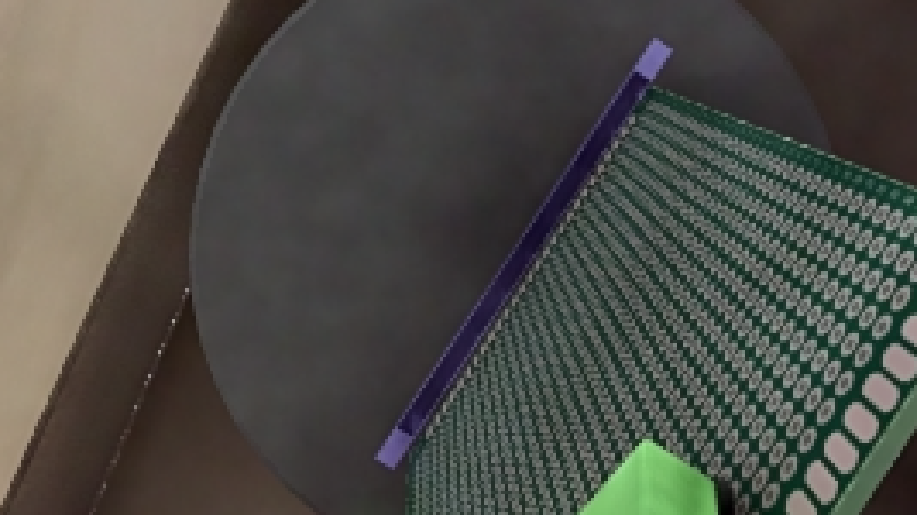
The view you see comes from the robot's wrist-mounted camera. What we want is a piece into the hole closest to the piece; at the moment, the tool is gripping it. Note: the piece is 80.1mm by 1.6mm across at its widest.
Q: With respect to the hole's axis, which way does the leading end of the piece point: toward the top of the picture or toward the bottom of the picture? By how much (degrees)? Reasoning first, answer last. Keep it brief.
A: Leading end at [532, 274]
50 mm back along its center line: [568, 370]
If it were straight, that would be at [596, 369]
The difference has a component of 0.2 px toward the bottom of the picture
At about 7.42 px/mm, that's 0.2 / 7.42 = 0.0 mm
Its tail end leans asin(0.0 / 50) = 0° that way
Answer: 0°
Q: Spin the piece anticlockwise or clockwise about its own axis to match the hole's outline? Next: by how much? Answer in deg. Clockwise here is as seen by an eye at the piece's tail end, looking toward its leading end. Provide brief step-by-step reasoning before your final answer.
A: Across its leading end, its midline runs from [412, 458] to [653, 88]
Matched to the hole, that would run from [408, 455] to [657, 90]
So it's rolled about 1° anticlockwise
Answer: clockwise, 1°
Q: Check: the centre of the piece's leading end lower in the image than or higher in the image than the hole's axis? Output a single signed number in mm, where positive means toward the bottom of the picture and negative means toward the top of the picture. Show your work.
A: Leading end at [532, 274], hole at [524, 253]
Gap along the axis ≈ 12.1 mm
Pushed straight in, it lands at [521, 258]
Its miss has a component of 4.8 px toward the bottom of the picture
Scale that way ≈ 5.19 px/mm
Offset = 4.8 / 5.19 = 0.9 mm
Answer: 0.9
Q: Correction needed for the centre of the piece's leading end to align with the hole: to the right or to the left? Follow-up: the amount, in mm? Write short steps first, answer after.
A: Leading end at [532, 274], hole at [524, 253]
Gap along the axis ≈ 12.1 mm
Pushed straight in, it lands at [521, 258]
Its miss has a component of 2.9 px to the left
Scale that way ≈ 5.18 px/mm
Offset = 2.9 / 5.18 = 0.6 mm
Answer: right, 0.6 mm
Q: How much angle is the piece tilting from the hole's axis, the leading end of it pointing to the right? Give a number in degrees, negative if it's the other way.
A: 4
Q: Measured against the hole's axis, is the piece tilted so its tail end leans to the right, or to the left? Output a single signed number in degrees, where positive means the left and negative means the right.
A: 4
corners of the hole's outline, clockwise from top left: [635, 69], [650, 80], [412, 437], [397, 427]
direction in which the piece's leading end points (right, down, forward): [0.02, -0.02, 1.00]
